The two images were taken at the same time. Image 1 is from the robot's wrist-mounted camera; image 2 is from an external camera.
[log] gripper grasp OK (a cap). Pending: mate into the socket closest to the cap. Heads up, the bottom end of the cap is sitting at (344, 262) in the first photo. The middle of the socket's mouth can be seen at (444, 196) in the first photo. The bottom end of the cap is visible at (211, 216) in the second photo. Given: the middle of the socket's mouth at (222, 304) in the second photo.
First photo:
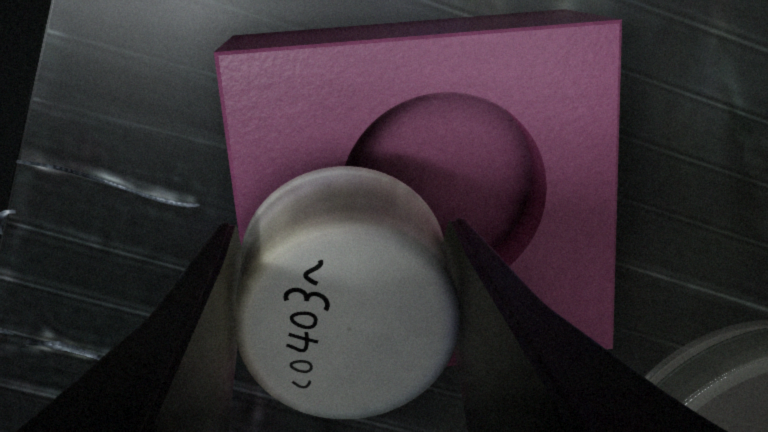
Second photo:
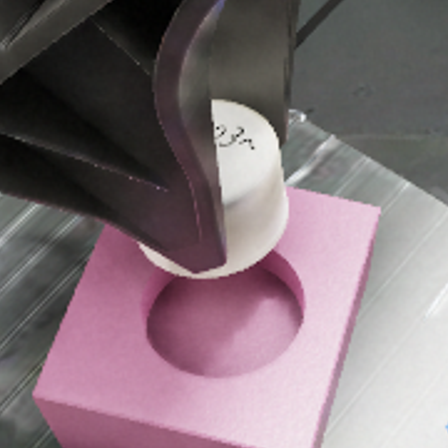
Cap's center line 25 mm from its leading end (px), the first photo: (349, 327)
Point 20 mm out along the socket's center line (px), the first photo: (461, 228)
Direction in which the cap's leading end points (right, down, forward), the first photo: [-0.08, -0.39, 0.92]
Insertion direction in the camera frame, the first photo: [-0.08, -0.31, 0.95]
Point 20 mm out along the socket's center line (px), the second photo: (218, 261)
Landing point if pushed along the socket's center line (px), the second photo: (212, 231)
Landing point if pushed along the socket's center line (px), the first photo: (342, 249)

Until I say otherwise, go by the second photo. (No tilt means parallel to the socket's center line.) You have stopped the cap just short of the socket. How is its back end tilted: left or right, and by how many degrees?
Left, 4.1°

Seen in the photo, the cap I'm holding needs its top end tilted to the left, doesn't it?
No

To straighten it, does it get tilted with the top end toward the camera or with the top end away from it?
Top toward

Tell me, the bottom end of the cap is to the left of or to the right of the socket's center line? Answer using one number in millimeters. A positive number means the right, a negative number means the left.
-1

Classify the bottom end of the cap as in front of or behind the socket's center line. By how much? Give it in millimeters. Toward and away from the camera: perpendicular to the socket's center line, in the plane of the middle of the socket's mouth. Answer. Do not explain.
Behind, 24 mm

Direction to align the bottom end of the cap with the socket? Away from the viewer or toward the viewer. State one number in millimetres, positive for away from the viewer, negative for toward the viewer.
-24

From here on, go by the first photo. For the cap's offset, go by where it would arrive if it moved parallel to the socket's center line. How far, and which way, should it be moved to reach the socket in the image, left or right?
23 mm right
